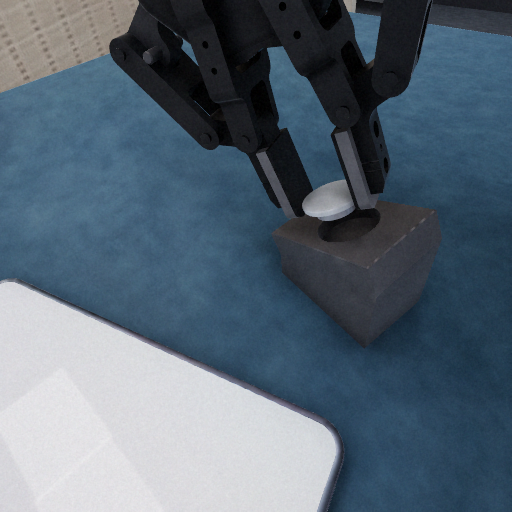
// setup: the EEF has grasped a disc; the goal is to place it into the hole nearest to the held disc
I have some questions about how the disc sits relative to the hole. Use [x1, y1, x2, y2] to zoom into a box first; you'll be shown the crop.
[260, 150, 390, 280]
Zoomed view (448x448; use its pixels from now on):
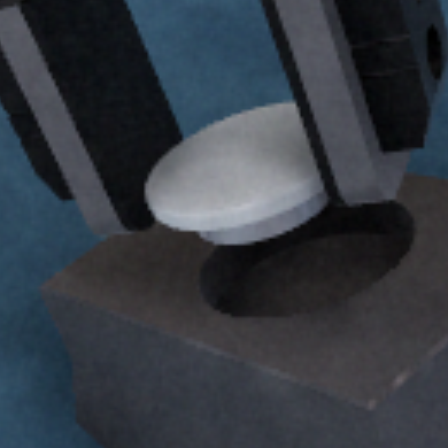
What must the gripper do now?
Shift the disc 3 mm right and 1 mm to the far side. Then push it straight in.
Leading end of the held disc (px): (264, 206)
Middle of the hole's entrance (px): (303, 253)
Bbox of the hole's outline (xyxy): [198, 193, 415, 318]
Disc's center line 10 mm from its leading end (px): (242, 142)
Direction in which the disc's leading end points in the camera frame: [0.39, 0.80, 0.46]
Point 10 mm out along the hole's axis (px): (283, 193)
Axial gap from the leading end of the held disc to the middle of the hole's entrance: 10 mm
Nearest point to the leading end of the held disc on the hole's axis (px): (283, 195)
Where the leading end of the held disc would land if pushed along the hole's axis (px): (284, 264)
